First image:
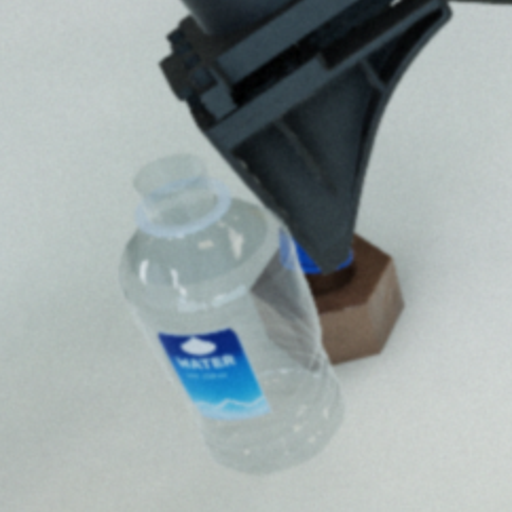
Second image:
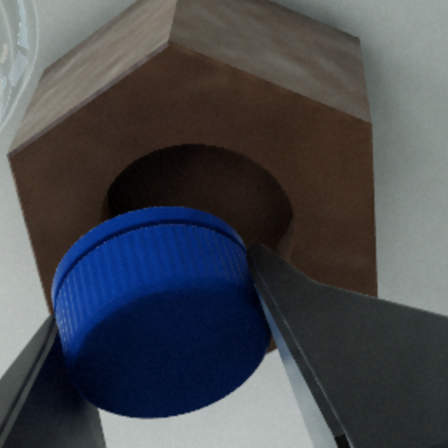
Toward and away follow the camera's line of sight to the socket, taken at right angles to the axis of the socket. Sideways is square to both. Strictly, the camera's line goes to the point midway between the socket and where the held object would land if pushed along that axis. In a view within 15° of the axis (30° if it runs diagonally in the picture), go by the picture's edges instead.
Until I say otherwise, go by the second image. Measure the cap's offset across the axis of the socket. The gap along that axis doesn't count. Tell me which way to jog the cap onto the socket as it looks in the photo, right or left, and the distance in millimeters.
Right, 6 millimeters
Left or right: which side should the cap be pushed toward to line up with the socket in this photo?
right
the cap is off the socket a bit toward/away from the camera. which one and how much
away, 2 mm
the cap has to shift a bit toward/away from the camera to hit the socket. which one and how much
toward, 2 mm
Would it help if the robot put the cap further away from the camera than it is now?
No
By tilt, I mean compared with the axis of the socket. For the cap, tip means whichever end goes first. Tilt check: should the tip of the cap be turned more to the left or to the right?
right
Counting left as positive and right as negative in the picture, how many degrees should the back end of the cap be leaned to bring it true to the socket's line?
18°
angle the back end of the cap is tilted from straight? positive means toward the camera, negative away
-7°
